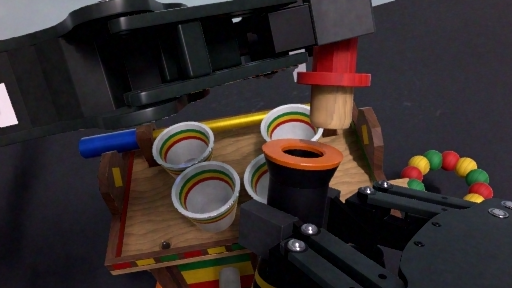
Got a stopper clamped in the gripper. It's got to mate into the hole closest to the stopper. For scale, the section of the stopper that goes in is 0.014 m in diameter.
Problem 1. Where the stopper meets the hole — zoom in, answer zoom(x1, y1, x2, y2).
zoom(220, 20, 400, 200)
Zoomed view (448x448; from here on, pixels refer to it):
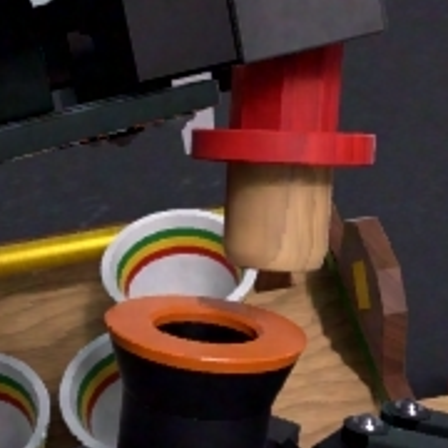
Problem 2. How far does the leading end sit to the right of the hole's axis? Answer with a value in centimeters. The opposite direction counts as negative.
0.80
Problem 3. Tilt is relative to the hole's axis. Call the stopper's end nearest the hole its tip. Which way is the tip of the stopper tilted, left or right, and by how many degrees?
Right, 4 degrees
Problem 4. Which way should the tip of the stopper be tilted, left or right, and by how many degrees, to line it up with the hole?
Left, 4 degrees
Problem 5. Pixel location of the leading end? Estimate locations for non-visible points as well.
[273, 265]
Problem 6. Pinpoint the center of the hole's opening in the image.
[205, 324]
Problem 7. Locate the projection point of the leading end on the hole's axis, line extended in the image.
[213, 261]
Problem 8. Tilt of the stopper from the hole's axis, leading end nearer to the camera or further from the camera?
Nearer
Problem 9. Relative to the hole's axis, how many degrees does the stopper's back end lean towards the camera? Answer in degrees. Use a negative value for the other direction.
-7
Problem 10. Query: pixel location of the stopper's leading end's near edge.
[273, 272]
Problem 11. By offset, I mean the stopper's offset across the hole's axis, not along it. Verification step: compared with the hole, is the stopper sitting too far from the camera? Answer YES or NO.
YES
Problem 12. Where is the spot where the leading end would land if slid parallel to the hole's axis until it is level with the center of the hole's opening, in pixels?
[264, 328]
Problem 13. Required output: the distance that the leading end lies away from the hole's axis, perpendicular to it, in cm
0.82 cm
